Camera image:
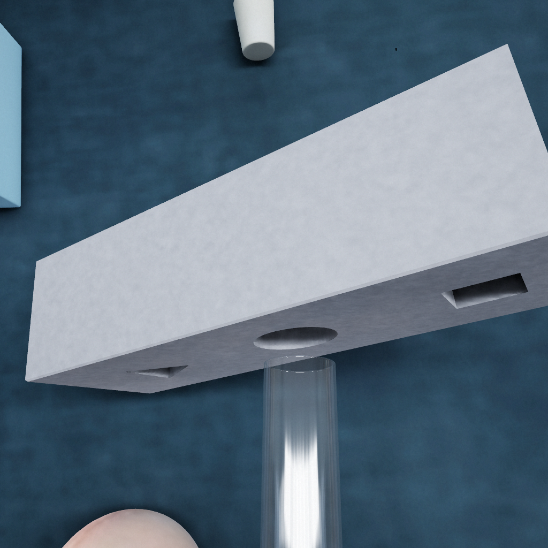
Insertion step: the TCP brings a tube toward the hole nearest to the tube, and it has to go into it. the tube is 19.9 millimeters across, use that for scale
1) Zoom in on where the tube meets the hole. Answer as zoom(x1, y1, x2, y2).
zoom(160, 238, 470, 548)
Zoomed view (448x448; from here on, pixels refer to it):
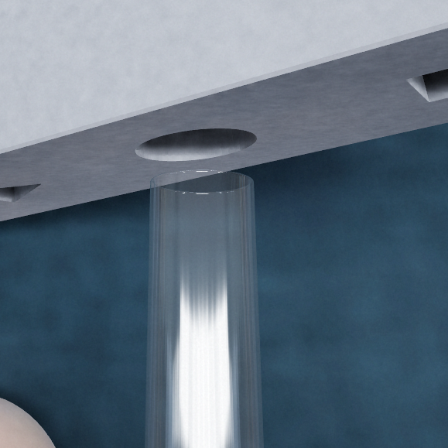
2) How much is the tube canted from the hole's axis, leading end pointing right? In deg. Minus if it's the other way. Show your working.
Leading end at (201, 181)
30 mm back along its center line: (203, 350)
If it were straight, that would be at (221, 349)
The difference has a component of 18.2 px left
At about 5.67 px/mm, that's 18.2 / 5.67 = 3.2 mm
Its rear end leans asin(3.2 / 30) = 6° that way, so its leading end points right
Final answer: 6
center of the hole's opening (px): (196, 145)
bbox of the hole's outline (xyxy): [135, 128, 256, 160]
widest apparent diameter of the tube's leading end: 103 px
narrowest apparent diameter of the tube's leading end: 24 px
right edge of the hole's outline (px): (256, 139)
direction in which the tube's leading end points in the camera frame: [0.01, -0.92, 0.40]
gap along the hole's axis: 7.0 mm
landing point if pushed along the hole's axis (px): (197, 146)
